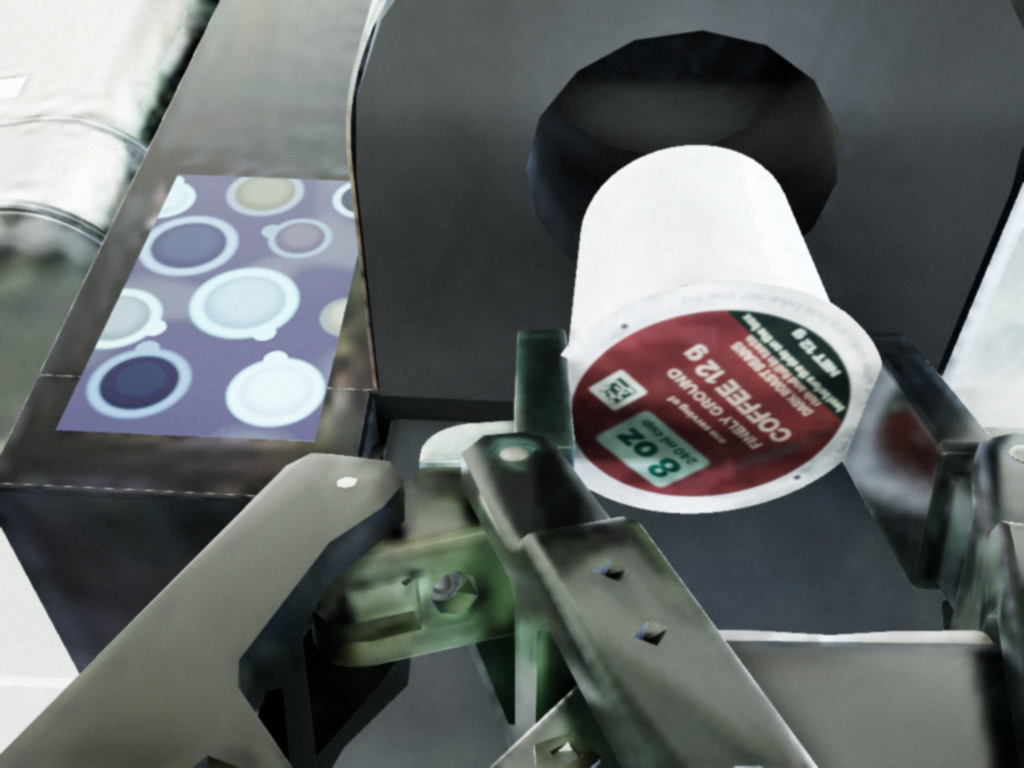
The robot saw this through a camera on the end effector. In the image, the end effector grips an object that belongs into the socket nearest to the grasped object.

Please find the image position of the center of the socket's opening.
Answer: x=680, y=173
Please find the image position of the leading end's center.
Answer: x=682, y=225
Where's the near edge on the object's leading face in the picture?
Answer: x=673, y=140
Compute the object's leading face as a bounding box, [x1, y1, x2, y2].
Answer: [583, 140, 783, 299]
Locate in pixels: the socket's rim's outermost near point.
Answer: x=666, y=31
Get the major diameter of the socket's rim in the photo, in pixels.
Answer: 314
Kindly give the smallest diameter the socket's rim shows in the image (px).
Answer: 255
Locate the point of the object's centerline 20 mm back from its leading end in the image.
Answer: x=693, y=300
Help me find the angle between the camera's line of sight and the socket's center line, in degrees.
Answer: 35
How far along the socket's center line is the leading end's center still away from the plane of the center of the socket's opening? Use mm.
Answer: 10 mm
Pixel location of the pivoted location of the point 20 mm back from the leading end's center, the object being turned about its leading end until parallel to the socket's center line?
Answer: x=690, y=300
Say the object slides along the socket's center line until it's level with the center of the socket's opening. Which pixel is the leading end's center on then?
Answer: x=679, y=192
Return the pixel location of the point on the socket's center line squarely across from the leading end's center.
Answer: x=684, y=205
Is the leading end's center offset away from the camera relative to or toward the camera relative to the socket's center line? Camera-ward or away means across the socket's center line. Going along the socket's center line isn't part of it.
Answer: away
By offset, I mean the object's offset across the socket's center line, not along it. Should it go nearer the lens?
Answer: Yes
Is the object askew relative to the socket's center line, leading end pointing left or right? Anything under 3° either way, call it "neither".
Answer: neither
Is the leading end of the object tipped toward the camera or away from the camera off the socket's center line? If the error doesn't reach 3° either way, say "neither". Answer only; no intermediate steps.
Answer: neither
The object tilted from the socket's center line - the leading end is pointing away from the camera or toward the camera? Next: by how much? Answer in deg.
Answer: 0°
